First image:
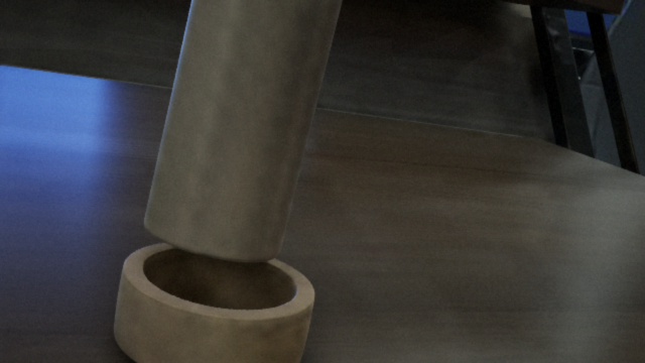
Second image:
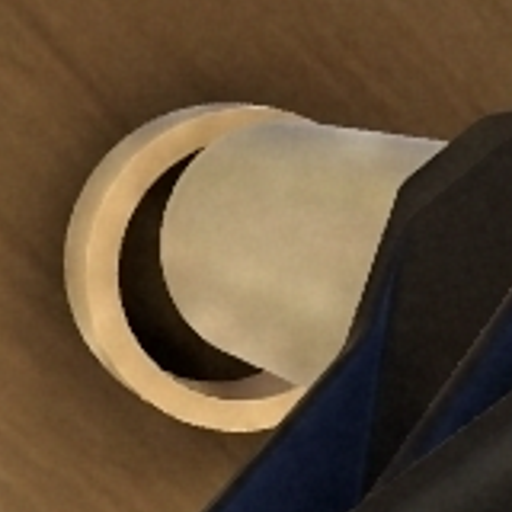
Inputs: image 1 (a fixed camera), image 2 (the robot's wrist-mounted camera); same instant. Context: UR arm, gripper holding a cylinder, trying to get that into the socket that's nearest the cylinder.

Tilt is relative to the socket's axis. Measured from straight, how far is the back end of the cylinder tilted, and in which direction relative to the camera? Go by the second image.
4.7°, away from the camera
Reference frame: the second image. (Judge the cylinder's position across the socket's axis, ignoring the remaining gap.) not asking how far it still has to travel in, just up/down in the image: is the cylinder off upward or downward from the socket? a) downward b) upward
b
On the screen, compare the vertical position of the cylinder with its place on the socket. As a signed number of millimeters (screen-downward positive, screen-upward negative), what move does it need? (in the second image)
+4 mm
